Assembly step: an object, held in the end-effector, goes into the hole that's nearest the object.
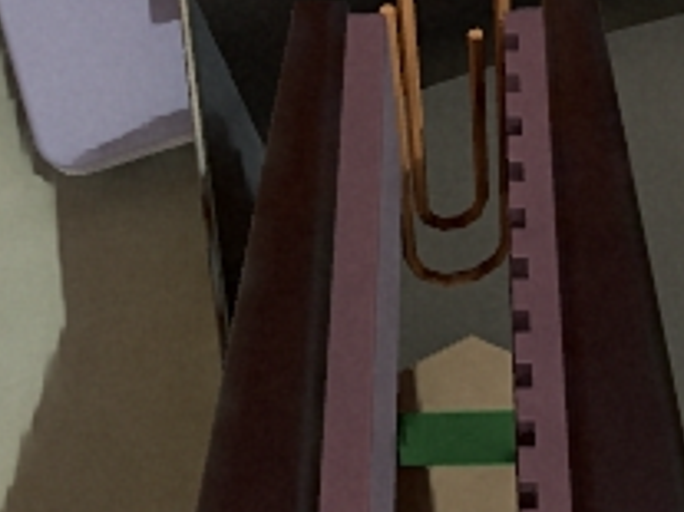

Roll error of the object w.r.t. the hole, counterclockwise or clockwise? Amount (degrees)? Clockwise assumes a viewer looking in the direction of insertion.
counterclockwise, 12.2 degrees

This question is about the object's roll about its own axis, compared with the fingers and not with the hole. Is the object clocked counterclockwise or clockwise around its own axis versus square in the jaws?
counterclockwise

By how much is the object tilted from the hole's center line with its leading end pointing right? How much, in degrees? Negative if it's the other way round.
-1.3

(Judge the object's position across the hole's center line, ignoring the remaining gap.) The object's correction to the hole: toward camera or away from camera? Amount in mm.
Toward camera, 3.2 mm.

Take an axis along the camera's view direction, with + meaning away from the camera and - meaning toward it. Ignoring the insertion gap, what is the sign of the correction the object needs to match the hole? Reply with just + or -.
-

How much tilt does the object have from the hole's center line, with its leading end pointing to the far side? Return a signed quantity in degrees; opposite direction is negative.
-1.1

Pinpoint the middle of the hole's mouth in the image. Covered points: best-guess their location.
(472, 437)

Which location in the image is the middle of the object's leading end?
(460, 281)

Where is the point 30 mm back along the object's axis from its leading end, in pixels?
(446, 43)

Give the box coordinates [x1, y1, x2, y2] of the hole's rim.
[396, 411, 548, 465]

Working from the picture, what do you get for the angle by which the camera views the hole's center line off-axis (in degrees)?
32.4 degrees

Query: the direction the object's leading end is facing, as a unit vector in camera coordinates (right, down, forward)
[0.05, 0.72, 0.70]
